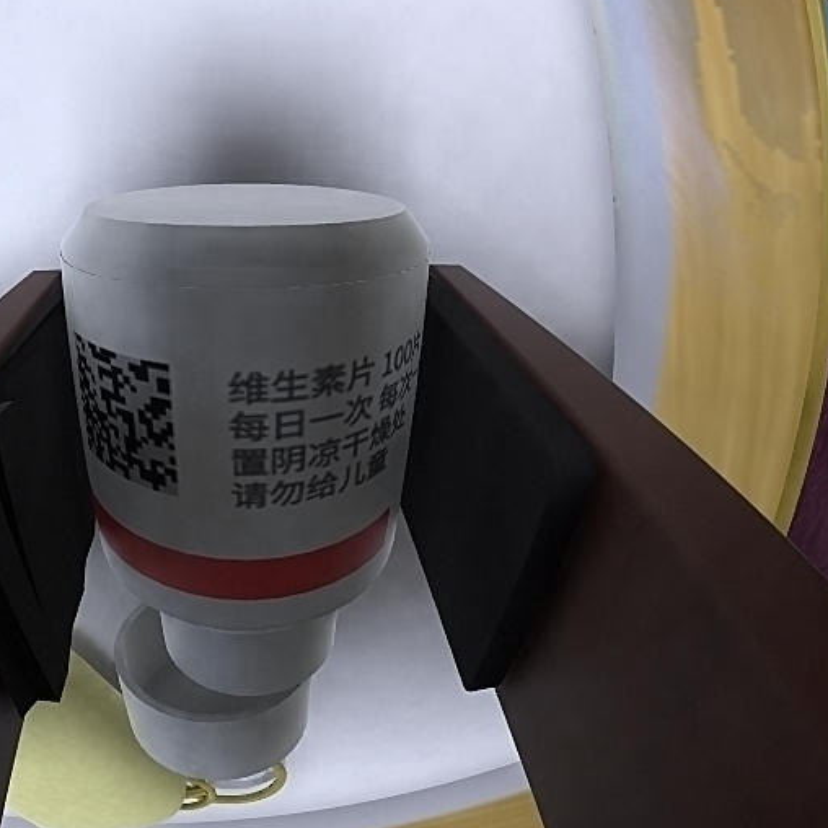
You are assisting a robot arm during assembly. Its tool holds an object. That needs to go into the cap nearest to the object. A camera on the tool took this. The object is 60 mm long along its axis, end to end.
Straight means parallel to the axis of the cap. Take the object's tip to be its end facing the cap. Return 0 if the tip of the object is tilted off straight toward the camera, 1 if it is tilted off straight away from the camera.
1

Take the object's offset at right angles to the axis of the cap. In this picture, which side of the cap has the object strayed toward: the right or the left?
It has strayed toward the right.

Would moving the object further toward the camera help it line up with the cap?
No

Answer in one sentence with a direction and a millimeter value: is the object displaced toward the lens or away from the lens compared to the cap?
It is displaced 1 mm toward the lens.
